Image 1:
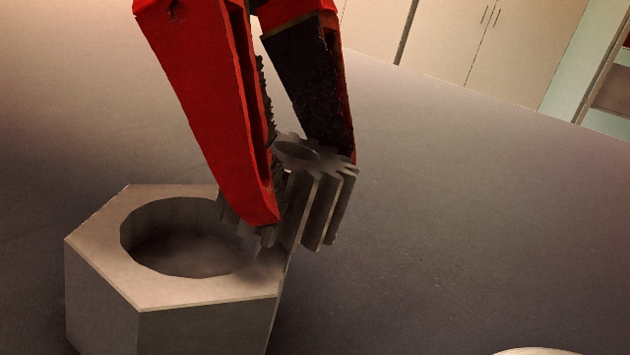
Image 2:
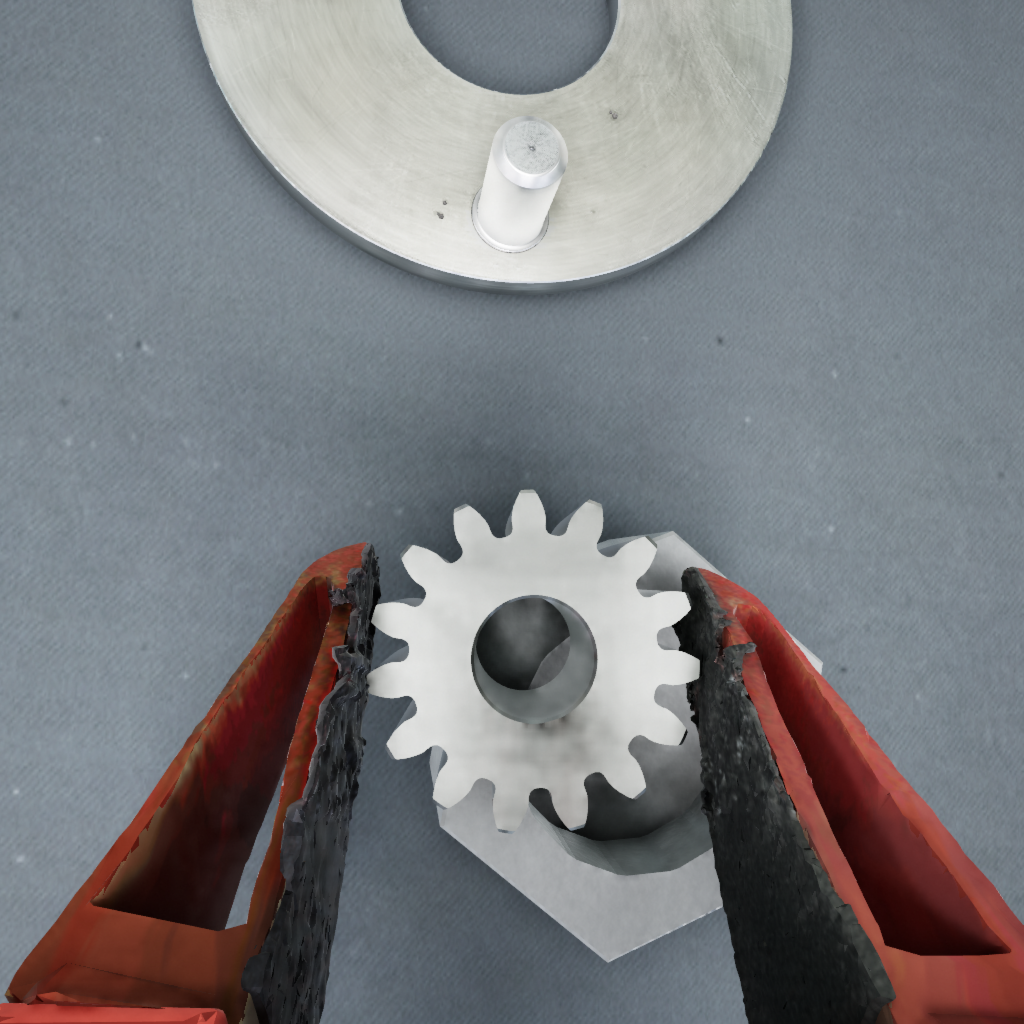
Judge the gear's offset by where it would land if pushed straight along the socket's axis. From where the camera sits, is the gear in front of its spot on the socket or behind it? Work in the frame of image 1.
behind
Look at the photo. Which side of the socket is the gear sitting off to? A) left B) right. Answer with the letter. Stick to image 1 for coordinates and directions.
B
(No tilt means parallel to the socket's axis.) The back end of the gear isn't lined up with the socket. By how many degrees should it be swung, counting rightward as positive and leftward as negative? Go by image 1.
-4°
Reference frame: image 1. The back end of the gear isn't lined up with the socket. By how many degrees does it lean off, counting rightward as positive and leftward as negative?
+4°
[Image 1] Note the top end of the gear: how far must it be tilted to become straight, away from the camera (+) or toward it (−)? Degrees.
-5°
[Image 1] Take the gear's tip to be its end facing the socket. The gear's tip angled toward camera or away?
toward
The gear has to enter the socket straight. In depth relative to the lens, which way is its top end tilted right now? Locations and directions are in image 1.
Away from the lens
